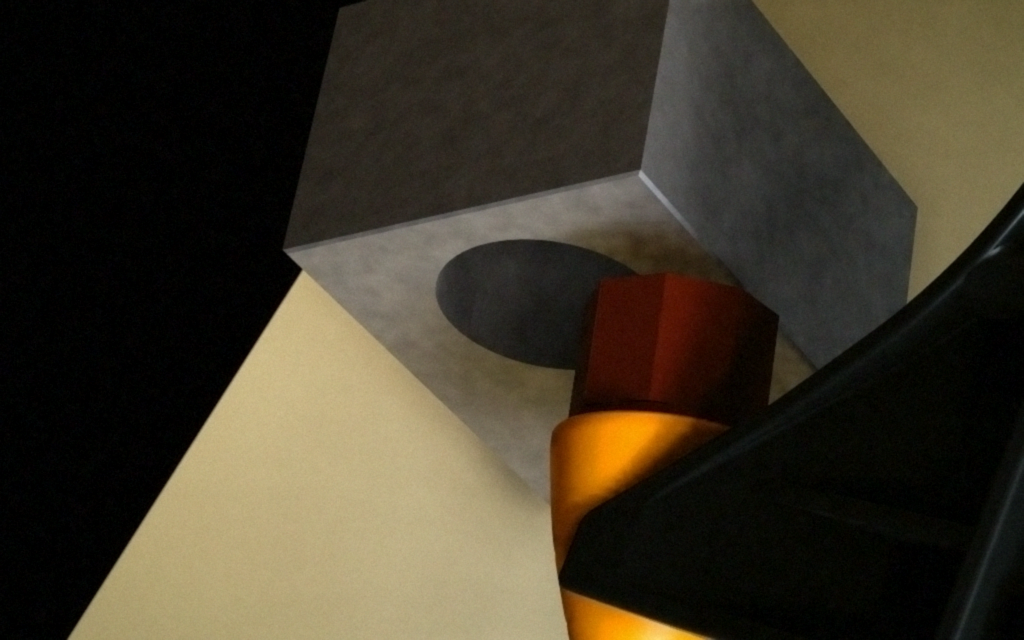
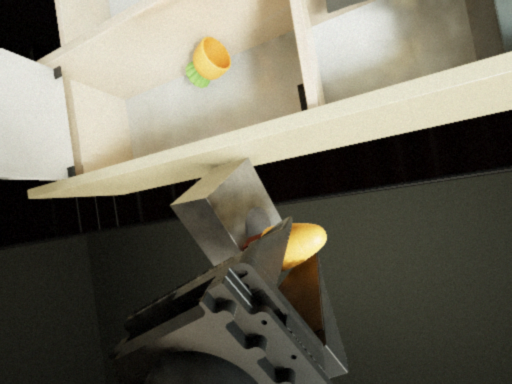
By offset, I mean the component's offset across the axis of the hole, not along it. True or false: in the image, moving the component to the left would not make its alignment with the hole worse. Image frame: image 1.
True

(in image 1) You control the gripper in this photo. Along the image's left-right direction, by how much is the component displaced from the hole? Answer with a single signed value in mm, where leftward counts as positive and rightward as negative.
-21.3 mm

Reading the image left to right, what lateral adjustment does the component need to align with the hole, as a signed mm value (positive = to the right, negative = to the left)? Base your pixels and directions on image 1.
-21.3 mm

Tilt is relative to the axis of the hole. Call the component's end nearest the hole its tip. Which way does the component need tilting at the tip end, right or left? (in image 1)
Right

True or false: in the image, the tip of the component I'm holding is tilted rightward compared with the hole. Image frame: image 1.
False

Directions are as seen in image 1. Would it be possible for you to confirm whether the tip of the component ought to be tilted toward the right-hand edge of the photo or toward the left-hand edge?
It ought to be tilted toward the right-hand edge.

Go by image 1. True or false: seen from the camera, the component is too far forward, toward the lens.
True

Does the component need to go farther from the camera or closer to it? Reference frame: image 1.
Farther from the camera, by 22.8 mm.

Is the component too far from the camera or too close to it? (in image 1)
Too close to the camera, by 22.8 mm.

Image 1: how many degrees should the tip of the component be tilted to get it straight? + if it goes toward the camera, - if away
-14°

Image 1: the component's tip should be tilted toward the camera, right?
no

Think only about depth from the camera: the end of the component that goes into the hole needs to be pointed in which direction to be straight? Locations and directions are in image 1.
Away from the camera
